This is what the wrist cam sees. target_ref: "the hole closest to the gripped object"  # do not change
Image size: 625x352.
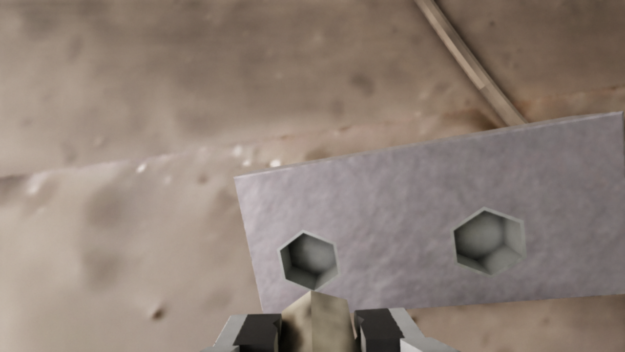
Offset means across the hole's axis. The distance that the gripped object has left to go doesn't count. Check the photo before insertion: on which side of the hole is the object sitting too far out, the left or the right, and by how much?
The right, 8.9 mm

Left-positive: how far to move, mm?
8.9 mm

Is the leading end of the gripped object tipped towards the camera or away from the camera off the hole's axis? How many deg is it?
8° towards

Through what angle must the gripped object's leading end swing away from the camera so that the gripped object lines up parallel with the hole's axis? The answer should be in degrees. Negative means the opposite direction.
8

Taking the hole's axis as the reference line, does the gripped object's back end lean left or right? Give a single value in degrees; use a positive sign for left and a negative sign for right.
-12
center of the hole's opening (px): (308, 262)
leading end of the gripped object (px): (317, 320)
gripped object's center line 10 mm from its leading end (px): (319, 349)
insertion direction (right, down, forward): [0.15, -0.14, 0.98]
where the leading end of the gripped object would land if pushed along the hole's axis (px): (328, 266)
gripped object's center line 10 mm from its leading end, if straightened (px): (313, 343)
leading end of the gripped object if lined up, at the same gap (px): (290, 313)
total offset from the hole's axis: 8.9 mm
